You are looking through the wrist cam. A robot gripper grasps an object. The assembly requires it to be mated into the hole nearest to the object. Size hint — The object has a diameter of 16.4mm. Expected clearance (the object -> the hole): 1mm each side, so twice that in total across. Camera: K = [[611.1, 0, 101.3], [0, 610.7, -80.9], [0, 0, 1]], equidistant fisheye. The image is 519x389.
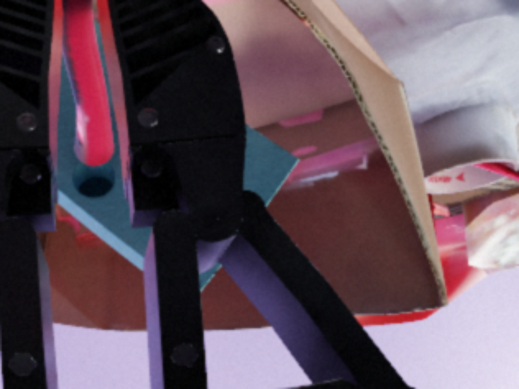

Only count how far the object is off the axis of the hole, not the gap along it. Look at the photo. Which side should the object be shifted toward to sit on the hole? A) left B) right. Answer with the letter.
A

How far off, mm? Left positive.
-2.0 mm

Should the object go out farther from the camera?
No
